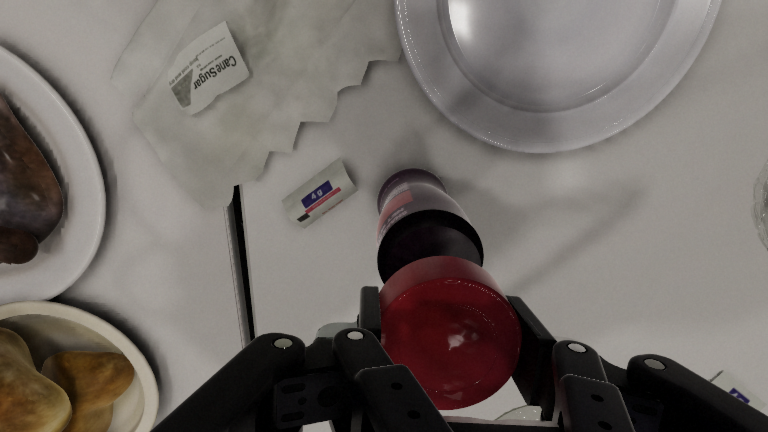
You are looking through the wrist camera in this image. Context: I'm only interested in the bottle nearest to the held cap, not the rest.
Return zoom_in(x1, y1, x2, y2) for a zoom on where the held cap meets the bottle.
zoom_in(290, 170, 540, 420)
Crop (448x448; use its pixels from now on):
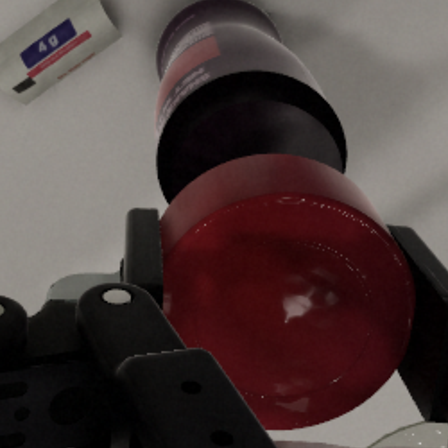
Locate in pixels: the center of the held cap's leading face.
(268, 265)
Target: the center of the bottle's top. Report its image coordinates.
(257, 181)
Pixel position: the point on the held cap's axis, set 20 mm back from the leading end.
(283, 319)
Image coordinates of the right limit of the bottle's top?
(341, 157)
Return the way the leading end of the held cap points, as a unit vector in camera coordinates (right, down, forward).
[-0.01, -0.26, 0.96]
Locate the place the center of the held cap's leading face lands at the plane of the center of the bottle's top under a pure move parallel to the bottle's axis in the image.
(248, 193)
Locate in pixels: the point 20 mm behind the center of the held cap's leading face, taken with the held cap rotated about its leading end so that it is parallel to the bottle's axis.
(284, 324)
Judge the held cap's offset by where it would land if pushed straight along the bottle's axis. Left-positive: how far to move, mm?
-3 mm
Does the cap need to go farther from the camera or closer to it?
Closer to the camera, by 3 mm.
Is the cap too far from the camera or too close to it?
Too far from the camera, by 3 mm.
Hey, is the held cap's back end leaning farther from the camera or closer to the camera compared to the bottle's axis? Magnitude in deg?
Closer, 3°
